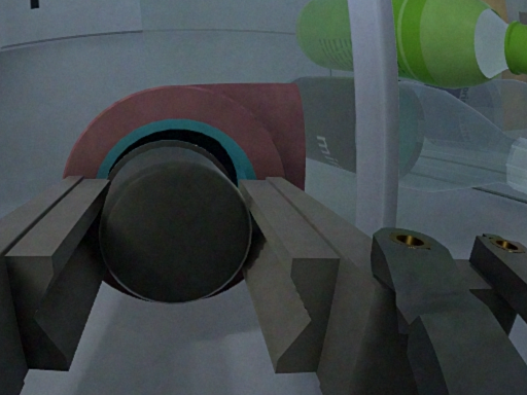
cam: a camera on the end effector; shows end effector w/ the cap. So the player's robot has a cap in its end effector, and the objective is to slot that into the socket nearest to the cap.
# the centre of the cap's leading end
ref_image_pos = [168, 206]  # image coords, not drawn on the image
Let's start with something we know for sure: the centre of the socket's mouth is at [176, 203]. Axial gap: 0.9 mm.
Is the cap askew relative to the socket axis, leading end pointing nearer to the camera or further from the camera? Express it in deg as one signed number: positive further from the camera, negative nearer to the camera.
0.0
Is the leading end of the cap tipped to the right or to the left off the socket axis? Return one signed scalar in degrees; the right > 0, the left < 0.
-0.7
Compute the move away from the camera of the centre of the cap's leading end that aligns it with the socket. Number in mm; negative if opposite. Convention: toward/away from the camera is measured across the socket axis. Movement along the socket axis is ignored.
-0.2
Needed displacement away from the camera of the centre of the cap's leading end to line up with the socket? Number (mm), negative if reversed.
-0.2
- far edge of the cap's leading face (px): [183, 266]
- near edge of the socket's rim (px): [158, 130]
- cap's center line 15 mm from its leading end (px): [173, 224]
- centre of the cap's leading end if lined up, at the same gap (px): [177, 204]
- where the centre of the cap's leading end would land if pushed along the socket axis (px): [168, 206]
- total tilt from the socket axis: 0.7 deg
